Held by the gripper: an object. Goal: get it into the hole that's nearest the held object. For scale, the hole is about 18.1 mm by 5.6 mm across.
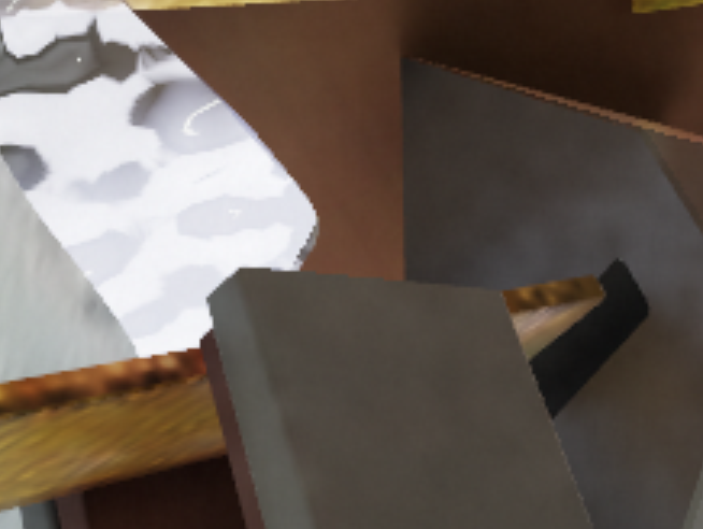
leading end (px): (547, 331)
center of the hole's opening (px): (563, 362)
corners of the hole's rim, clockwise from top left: (619, 254), (653, 310), (509, 466), (481, 409)
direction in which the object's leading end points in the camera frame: [0.68, -0.09, 0.72]
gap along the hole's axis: 1.6 mm
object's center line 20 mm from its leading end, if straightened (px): (337, 297)
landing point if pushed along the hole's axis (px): (562, 333)

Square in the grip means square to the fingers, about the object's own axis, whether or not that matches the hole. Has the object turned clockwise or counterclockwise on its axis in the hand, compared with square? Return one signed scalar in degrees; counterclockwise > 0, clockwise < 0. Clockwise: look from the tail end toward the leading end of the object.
2

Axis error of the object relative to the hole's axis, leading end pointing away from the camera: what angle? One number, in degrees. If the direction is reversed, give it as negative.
9

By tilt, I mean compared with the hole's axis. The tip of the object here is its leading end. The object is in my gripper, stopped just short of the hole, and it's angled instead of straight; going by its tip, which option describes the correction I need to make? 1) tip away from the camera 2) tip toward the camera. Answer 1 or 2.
2

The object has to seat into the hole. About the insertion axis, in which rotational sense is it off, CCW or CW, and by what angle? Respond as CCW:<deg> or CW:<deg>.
CW:10
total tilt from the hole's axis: 16°
